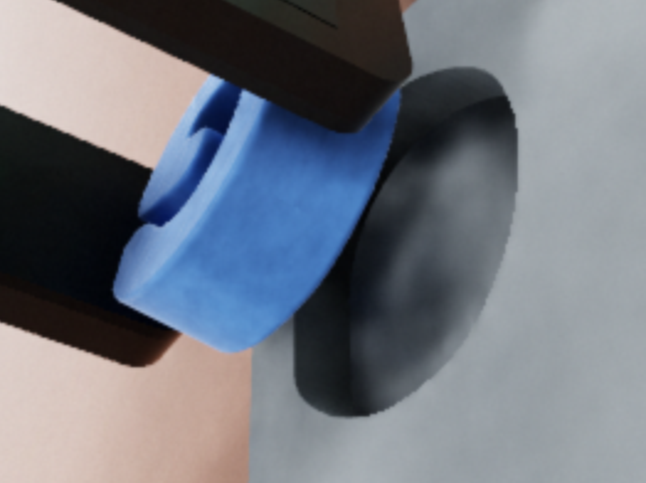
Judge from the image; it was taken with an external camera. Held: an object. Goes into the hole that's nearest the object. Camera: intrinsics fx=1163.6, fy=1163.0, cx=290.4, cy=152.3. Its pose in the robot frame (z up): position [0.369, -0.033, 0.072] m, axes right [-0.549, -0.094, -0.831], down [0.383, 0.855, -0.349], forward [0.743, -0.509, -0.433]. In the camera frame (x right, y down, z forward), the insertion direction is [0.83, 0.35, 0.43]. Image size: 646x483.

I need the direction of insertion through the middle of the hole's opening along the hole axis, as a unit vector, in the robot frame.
[0.00, 0.00, -1.00]
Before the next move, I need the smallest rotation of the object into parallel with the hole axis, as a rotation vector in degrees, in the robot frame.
[-11, -4, 0]
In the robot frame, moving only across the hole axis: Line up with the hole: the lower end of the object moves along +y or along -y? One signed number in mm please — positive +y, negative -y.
2.9
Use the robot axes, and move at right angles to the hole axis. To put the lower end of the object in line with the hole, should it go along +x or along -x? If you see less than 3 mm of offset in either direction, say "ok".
-x
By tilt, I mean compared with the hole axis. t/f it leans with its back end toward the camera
false
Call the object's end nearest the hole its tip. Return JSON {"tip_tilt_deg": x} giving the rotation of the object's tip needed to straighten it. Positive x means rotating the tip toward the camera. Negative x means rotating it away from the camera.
{"tip_tilt_deg": -9}
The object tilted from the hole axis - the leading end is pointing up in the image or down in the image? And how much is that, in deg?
7 deg down
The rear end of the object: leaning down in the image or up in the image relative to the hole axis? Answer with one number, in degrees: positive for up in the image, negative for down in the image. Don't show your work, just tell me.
7
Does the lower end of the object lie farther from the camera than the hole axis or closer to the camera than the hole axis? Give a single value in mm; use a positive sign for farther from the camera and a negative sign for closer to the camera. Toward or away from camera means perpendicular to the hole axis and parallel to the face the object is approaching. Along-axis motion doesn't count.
6.0
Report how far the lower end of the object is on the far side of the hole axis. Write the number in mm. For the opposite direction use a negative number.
6.0
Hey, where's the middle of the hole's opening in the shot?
[391, 240]
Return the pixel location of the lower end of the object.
[303, 209]
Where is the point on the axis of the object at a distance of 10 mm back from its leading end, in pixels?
[216, 160]
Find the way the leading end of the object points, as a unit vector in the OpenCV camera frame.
[0.84, 0.48, 0.27]
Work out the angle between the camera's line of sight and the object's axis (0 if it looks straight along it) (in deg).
72
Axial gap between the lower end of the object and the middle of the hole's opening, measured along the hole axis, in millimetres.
6.9 mm
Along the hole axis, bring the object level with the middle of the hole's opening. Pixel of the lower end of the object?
[361, 232]
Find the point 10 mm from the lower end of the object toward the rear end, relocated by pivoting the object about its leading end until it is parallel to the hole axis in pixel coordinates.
[215, 174]
